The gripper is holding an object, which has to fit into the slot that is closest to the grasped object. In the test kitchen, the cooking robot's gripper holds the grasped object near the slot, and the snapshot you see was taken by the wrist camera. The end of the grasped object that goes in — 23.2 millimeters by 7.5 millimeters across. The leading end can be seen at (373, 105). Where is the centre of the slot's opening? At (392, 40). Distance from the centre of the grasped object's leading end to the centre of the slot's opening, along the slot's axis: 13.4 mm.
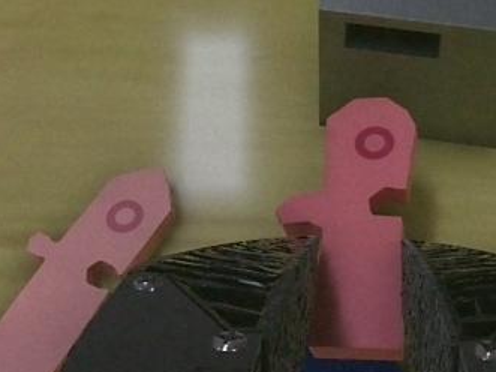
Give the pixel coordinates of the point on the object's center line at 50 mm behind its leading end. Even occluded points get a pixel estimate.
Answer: (360, 284)
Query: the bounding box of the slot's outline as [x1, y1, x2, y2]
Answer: [343, 22, 442, 58]
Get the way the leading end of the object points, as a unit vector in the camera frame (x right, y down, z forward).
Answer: [0.07, -0.79, 0.60]
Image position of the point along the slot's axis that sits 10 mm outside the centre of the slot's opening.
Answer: (388, 69)
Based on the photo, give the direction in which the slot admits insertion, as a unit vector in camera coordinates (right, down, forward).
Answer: [0.13, -0.78, 0.61]
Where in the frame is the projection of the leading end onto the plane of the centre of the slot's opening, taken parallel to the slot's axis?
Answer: (378, 67)
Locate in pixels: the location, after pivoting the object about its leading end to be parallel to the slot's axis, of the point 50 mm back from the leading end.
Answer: (347, 282)
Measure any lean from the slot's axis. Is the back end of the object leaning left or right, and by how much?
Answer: Right, 3°
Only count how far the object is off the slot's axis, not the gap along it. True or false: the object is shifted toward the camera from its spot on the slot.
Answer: False
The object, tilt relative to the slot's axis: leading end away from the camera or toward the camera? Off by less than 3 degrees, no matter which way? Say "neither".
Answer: neither
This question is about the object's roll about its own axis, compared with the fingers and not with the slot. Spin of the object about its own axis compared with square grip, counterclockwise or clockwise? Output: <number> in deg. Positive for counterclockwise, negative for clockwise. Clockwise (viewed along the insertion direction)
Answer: +8
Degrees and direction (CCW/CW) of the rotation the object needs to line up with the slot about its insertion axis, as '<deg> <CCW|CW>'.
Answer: 9 CW
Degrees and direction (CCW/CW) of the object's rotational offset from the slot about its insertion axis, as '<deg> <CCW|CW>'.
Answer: 9 CCW
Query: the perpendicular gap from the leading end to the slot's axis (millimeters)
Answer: 11.7 mm
